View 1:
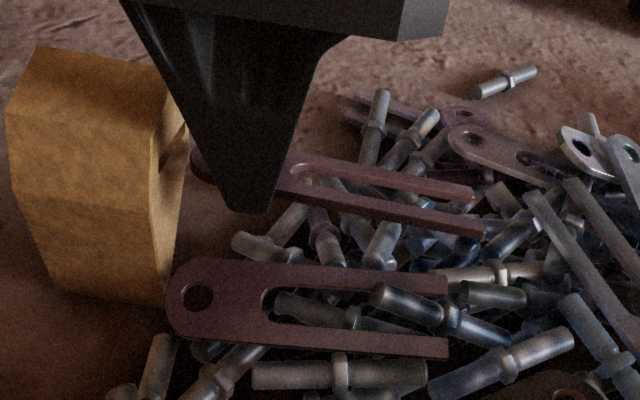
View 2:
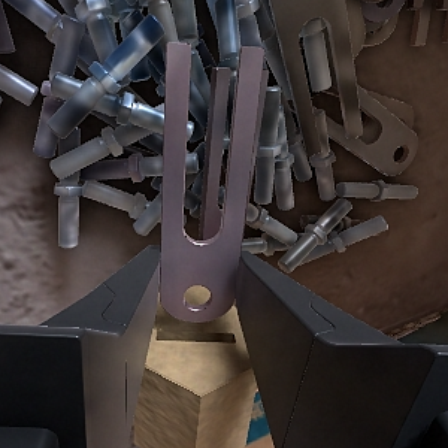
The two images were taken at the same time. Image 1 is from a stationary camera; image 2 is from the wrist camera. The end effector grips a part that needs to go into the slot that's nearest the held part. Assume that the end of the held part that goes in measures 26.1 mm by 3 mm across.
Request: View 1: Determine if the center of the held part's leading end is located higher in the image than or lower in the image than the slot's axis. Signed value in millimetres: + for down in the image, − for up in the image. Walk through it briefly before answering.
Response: Leading end at (191, 153), slot at (172, 145)
Gap along the axis ≈ 5.4 mm
Pushed straight in, it lands at (172, 150)
Its miss has a component of 5.1 px down in the image
Scale that way ≈ 3.43 px/mm
Offset = 5.1 / 3.43 = 1.5 mm
Final answer: 1.5
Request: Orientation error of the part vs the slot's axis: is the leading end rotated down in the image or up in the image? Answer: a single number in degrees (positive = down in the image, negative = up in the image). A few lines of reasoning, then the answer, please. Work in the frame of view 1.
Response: Leading end at (191, 153)
50 mm back along its center line: (357, 187)
If it were straight, that would be at (358, 183)
The difference has a component of 4.2 px down in the image
At about 3.38 px/mm, that's 4.2 / 3.38 = 1.2 mm
Its rear end leans asin(1.2 / 50) = 1° that way, so its leading end points up in the image
Final answer: -1
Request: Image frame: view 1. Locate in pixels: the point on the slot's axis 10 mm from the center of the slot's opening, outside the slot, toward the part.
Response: (206, 151)
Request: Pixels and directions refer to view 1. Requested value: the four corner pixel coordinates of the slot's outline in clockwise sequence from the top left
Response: (185, 119), (184, 133), (158, 174), (158, 159)
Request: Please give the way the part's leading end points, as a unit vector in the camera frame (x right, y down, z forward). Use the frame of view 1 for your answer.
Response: [-0.98, -0.20, -0.05]
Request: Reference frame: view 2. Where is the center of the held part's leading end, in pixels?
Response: (195, 320)
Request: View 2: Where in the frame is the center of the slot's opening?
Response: (195, 336)
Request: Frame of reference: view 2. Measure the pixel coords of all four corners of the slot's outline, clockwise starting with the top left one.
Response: (156, 330), (234, 333), (236, 343), (155, 340)
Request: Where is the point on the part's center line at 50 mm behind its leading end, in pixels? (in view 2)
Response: (205, 180)
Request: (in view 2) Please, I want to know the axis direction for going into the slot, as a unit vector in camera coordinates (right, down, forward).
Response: [-0.06, 0.94, 0.33]
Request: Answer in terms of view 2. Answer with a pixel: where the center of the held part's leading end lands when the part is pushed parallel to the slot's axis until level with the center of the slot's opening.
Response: (194, 332)
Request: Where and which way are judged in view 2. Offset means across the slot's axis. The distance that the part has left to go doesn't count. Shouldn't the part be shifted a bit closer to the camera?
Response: Yes
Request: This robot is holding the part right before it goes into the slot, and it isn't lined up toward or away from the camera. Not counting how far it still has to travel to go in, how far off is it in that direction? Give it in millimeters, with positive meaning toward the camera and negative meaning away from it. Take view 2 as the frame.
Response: -1.9 mm
